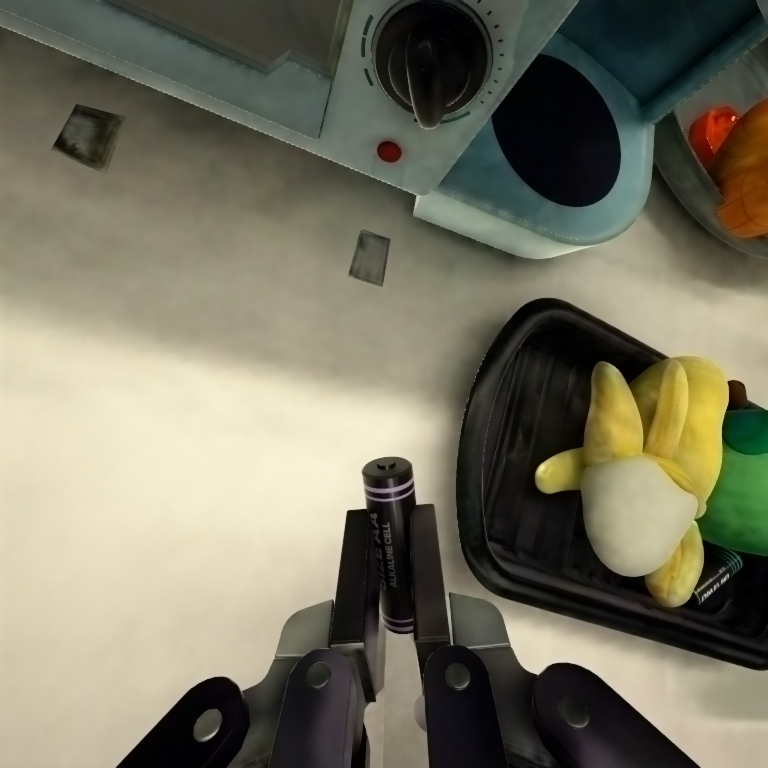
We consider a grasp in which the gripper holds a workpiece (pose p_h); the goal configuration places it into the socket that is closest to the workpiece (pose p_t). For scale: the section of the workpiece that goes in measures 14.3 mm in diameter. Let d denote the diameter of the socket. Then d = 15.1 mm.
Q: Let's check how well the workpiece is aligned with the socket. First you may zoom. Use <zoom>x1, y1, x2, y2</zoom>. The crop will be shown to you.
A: <zoom>180, 368, 580, 768</zoom>
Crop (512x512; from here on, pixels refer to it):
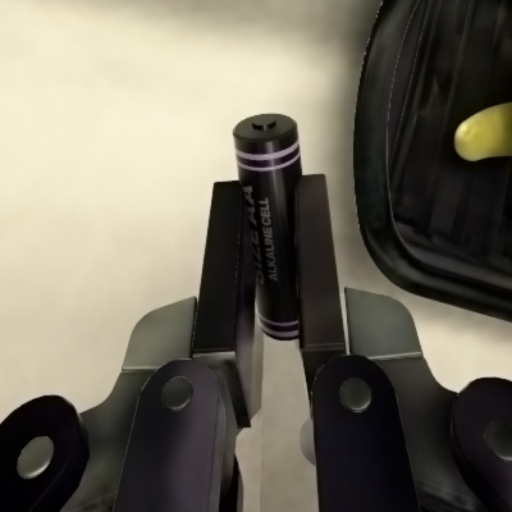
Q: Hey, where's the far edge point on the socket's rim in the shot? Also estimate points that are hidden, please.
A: (327, 411)
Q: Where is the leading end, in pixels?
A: (287, 317)
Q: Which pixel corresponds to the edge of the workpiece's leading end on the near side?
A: (288, 343)
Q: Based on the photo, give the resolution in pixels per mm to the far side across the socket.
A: 3.9
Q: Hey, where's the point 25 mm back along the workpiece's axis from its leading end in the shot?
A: (276, 224)
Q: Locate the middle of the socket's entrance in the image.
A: (329, 439)
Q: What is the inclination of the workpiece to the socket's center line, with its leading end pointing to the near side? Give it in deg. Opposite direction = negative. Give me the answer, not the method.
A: -4.6
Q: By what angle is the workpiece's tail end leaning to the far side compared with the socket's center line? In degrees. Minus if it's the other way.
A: -4.6
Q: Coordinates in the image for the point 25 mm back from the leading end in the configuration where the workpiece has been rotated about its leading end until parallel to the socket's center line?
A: (281, 219)
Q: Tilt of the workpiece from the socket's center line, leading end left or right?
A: right
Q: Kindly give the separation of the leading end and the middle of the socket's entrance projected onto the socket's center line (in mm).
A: 33.4
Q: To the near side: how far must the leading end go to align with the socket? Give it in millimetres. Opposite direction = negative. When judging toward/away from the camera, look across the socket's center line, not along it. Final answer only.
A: -0.5
